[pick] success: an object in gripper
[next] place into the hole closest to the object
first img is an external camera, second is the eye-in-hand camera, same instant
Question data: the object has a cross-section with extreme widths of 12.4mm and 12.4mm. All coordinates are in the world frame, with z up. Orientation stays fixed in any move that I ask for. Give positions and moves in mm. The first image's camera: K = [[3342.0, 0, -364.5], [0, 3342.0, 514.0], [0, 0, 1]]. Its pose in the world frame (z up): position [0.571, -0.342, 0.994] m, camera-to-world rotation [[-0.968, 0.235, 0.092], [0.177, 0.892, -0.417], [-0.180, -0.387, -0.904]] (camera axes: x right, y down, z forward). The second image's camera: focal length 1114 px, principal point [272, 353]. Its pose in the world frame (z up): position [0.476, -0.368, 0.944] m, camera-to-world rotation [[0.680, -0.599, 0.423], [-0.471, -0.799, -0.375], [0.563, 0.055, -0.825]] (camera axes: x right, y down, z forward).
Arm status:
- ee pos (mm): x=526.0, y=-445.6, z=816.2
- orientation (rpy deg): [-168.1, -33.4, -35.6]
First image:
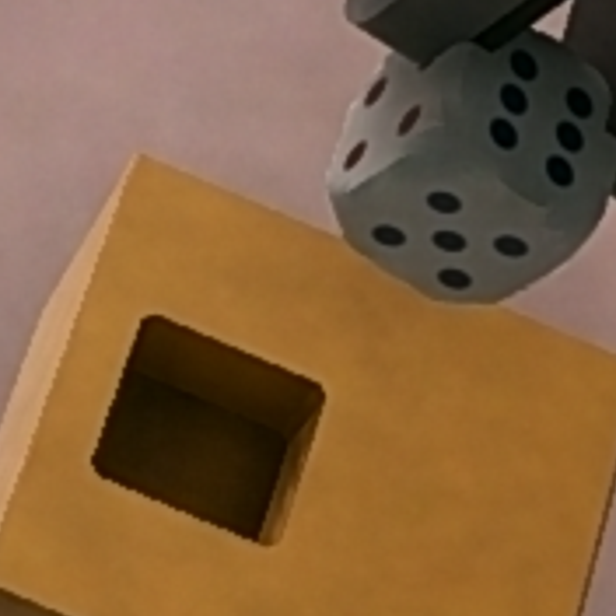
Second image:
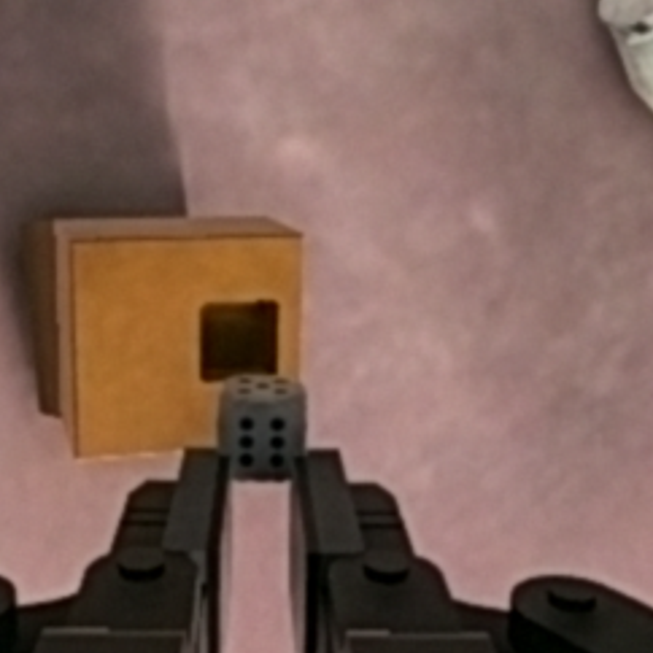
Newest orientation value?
[-168.1, -33.4, -35.6]
